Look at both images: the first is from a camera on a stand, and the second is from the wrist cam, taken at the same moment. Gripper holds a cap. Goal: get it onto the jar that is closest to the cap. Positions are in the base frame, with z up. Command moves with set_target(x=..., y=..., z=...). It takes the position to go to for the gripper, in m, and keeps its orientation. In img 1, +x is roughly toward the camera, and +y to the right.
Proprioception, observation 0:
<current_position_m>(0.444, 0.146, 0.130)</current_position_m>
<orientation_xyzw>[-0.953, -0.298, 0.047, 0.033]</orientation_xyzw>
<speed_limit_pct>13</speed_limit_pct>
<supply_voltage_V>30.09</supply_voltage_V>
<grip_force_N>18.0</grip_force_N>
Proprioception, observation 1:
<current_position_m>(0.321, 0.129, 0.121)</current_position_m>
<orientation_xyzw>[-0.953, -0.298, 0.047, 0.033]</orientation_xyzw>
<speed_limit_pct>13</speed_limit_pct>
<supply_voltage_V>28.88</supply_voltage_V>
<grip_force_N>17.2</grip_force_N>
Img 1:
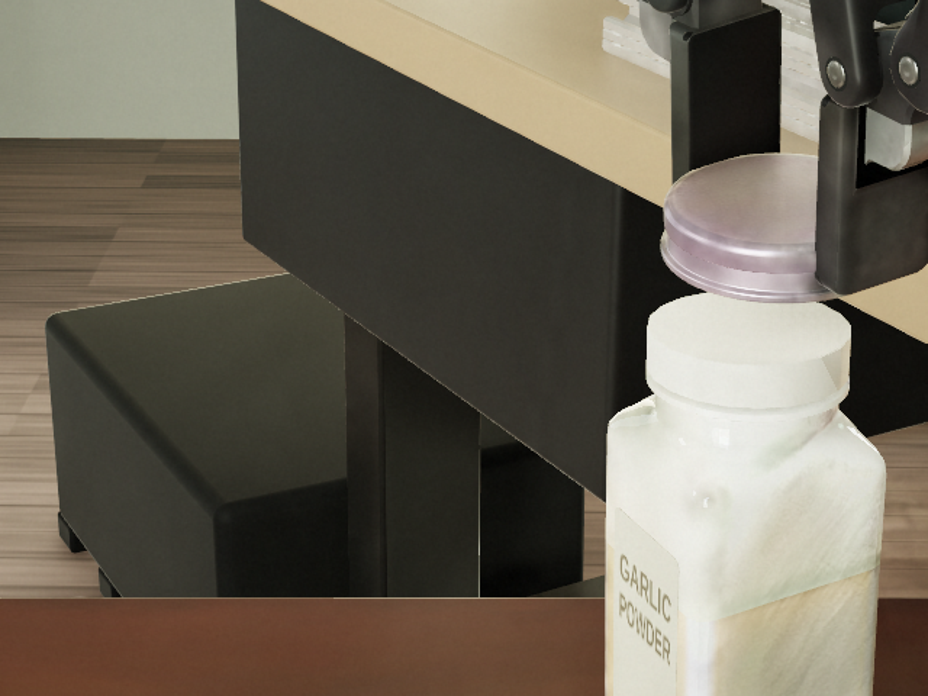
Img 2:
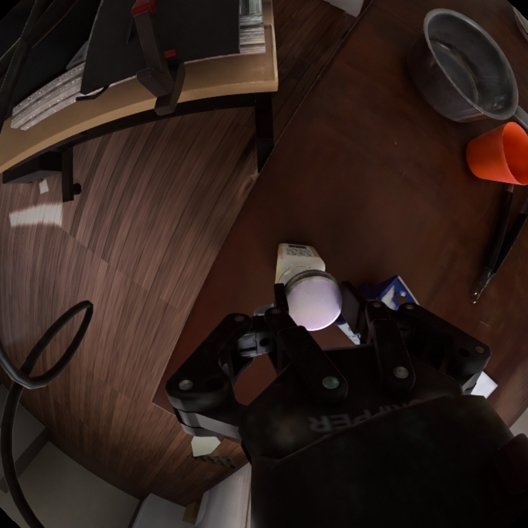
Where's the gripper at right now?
(0.321, 0.129, 0.121)
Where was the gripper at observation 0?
(0.444, 0.146, 0.130)
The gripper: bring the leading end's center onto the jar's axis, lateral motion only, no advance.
set_target(x=0.318, y=0.124, z=0.121)
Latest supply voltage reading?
28.88 V
